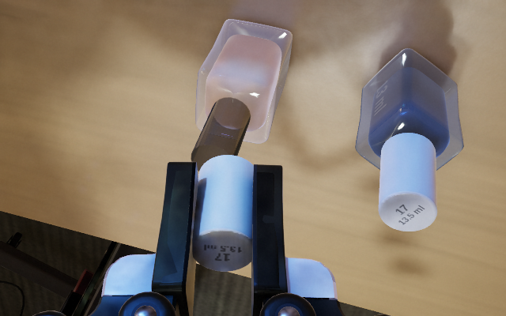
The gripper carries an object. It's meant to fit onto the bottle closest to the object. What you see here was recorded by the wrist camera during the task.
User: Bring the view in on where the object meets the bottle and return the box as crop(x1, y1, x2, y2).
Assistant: crop(140, 80, 310, 250)
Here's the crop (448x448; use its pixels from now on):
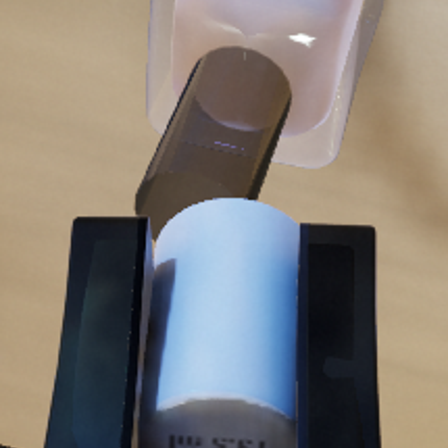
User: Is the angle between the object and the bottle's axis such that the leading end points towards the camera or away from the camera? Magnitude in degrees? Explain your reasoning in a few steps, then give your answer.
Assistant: If it were straight, the object would be seen about 45° from end-on
It's seen about 42° from end-on
Its back end leans 45 - 42 = 3° towards the camera, so its leading end points away from the camera
Final answer: 3° away
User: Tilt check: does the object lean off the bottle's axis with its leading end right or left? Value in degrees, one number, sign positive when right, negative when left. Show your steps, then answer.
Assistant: Leading end at (234, 257)
20 mm back along its center line: (223, 394)
If it were straight, that would be at (185, 392)
The difference has a component of 35.7 px right
At about 10.18 px/mm, that's 35.7 / 10.18 = 3.5 mm
Its back end leans asin(3.5 / 20) = 10° that way, so its leading end points left
Final answer: -10
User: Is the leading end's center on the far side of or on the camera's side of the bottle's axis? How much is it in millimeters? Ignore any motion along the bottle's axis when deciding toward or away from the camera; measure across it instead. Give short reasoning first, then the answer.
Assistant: Leading end at (234, 257), bottle at (189, 216)
Gap along the axis ≈ 8.1 mm
Pushed straight on, it lands at (251, 210)
Its miss has a component of 27.6 px towards the camera
Scale that way ≈ 6.46 px/mm
Offset = 27.6 / 6.46 = 4.3 mm
Final answer: 4.3 mm to the camera's side
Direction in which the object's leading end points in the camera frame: [0.02, -0.65, 0.76]
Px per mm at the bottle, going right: 8.8
